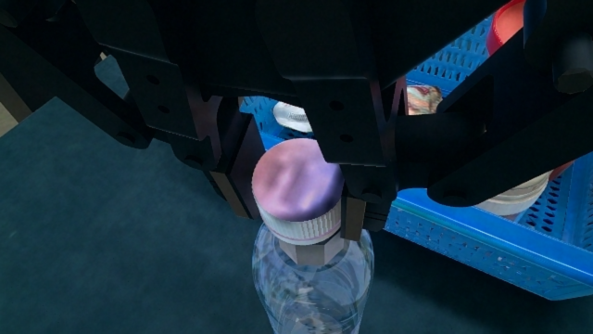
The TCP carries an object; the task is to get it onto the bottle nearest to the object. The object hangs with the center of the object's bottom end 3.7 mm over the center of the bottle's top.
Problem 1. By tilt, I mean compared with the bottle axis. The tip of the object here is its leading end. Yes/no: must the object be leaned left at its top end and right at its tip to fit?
no
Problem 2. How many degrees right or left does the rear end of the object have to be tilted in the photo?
3° right.
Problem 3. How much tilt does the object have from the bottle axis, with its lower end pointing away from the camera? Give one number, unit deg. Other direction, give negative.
8
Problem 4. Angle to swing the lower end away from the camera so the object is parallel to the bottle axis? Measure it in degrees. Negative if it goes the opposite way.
-8
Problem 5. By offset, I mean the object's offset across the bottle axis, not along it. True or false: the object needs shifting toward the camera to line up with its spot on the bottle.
True
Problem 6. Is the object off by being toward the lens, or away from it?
Away from the lens, 2.6 mm.
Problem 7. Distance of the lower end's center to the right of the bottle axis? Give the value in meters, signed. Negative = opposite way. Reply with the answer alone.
-0.0021
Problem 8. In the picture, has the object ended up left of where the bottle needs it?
Yes
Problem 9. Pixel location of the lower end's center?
(303, 202)
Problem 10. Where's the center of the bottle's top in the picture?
(310, 213)
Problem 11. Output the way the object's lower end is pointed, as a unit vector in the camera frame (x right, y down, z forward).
[0.10, 0.49, 0.86]
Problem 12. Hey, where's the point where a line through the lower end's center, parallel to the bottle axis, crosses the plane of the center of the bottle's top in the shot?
(304, 208)
